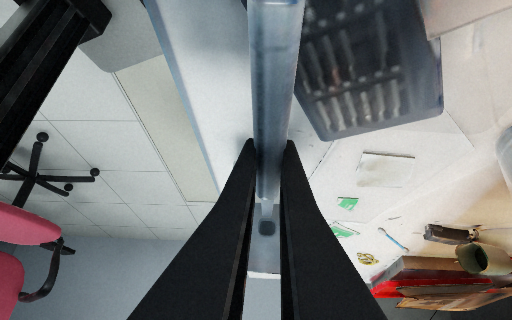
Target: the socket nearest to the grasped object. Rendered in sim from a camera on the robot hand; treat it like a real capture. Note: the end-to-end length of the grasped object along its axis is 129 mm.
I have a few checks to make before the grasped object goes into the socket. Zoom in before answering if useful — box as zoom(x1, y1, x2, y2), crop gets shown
zoom(210, 180, 310, 280)
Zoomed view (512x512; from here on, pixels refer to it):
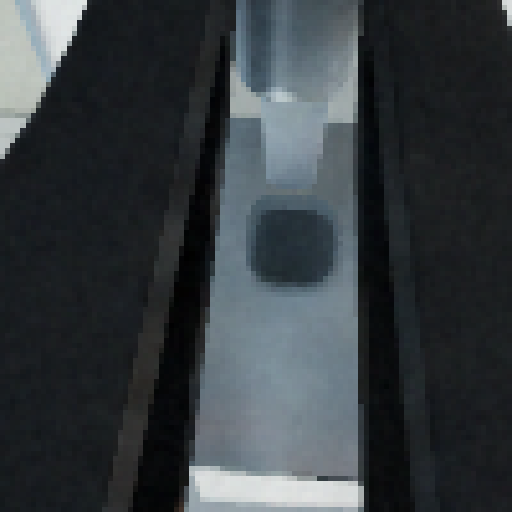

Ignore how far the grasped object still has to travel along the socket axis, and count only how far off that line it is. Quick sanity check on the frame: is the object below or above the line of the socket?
Above

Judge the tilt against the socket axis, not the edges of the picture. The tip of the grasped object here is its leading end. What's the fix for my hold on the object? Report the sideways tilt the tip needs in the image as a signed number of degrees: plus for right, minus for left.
2°

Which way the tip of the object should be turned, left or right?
It should be turned to the right.

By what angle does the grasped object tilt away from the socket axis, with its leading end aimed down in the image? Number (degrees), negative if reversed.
10

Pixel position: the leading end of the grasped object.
[291, 167]

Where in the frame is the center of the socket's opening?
[291, 239]

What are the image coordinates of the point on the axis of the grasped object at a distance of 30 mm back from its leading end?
[296, 57]

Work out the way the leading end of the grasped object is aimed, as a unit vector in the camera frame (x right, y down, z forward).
[0.02, 0.47, 0.88]

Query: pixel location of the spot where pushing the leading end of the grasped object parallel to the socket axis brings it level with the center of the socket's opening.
[293, 184]
